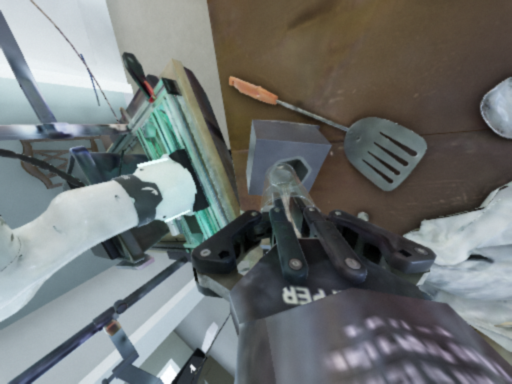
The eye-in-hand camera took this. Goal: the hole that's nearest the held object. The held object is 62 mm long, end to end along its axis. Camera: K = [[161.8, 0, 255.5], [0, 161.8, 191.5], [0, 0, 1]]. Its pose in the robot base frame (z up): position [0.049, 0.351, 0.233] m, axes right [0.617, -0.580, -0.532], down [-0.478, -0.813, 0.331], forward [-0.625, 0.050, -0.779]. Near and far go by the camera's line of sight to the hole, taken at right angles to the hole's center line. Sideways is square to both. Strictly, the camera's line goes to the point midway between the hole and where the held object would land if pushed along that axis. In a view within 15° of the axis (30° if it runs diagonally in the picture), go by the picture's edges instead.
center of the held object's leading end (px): (279, 174)
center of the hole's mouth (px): (289, 174)
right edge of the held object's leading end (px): (294, 169)
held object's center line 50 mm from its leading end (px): (285, 205)
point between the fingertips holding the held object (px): (283, 200)
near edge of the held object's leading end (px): (275, 163)
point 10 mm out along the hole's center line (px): (291, 179)
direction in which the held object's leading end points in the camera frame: [-0.01, -0.70, 0.71]
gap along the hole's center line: 3 mm
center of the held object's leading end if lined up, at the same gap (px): (290, 176)
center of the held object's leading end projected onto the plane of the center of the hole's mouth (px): (279, 173)

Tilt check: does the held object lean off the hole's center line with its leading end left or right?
right

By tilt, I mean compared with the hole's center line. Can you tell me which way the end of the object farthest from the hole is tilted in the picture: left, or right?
Left

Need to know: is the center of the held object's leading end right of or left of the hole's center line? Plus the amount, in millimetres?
left, 11 mm

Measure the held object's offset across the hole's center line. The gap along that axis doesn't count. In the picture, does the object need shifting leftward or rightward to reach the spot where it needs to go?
It needs shifting rightward.

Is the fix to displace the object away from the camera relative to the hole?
Yes

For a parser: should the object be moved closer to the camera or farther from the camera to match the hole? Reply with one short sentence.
It should be moved farther from the camera.

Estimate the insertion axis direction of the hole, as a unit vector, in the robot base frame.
[-0.18, 0.65, -0.74]

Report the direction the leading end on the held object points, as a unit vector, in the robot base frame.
[-0.12, 0.61, -0.78]
